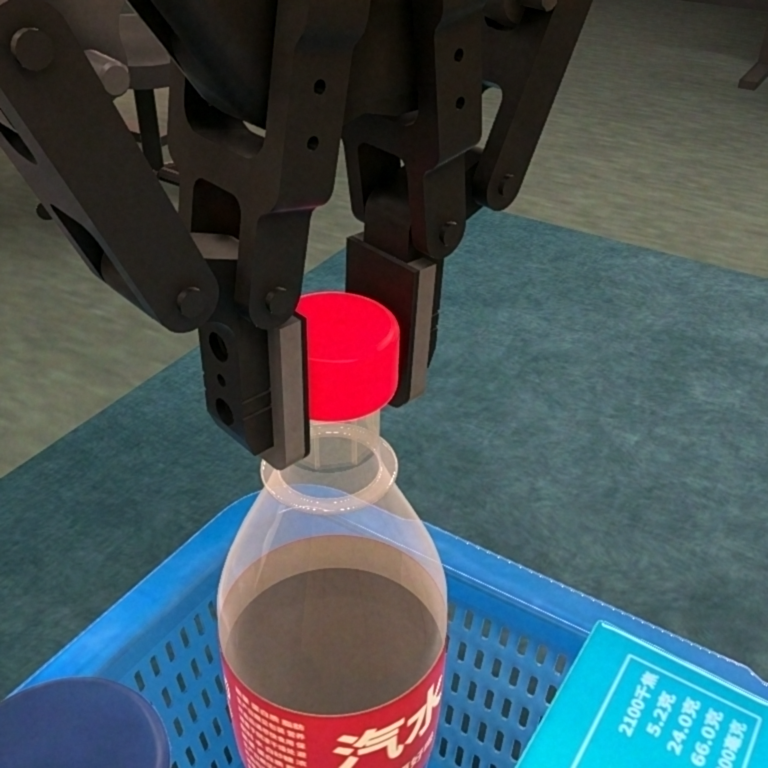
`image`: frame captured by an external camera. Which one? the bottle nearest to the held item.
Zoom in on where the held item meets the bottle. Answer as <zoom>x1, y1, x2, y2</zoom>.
<zoom>220, 310, 440, 530</zoom>
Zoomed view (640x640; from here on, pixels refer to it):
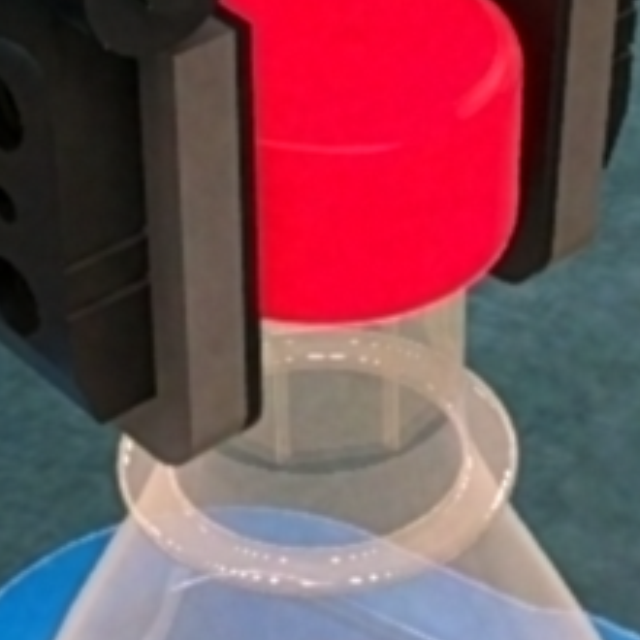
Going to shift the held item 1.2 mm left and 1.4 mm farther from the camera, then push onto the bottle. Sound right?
Not yet. That move goes the wrong way. Shift the held item 1.2 mm left and 1.4 mm closer to the camera. Then guide it straight on.
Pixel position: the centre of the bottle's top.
(312, 242)
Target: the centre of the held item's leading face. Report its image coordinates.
(327, 219)
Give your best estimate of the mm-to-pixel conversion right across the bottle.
12.9
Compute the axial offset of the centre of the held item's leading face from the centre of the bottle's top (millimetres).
1.2 mm
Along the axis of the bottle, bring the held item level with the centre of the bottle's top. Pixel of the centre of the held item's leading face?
(327, 231)
